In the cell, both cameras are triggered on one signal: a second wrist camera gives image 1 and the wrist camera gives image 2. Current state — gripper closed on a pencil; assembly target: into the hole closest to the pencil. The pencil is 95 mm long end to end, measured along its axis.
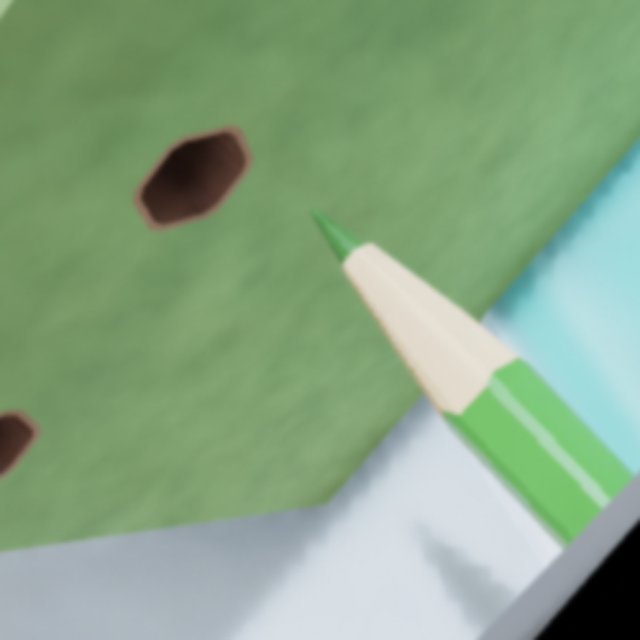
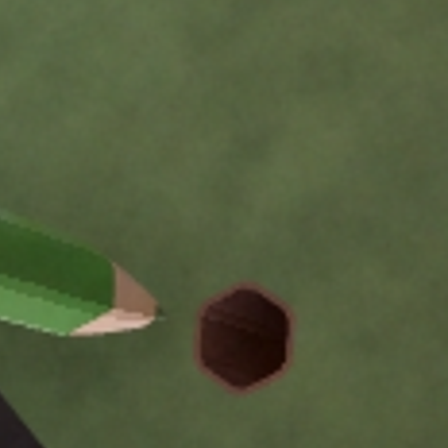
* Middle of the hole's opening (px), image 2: x=243, y=337
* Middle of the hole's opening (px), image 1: x=195, y=178
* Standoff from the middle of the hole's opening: 6.9 mm
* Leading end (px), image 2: x=163, y=316
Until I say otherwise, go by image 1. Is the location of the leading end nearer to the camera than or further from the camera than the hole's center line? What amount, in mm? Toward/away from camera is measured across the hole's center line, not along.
1.8 mm further
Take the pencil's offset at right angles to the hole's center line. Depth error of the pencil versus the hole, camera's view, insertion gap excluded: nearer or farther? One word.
farther
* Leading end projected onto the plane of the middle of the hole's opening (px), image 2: x=192, y=325
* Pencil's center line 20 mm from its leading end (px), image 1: x=488, y=395
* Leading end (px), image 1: x=312, y=209
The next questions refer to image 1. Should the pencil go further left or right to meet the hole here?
left
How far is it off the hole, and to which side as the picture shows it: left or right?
4.8 mm to the right
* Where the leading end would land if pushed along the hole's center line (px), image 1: x=252, y=147
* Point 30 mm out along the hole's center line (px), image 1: x=467, y=462
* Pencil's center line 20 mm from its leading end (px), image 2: x=69, y=286
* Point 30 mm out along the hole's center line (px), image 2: x=107, y=294
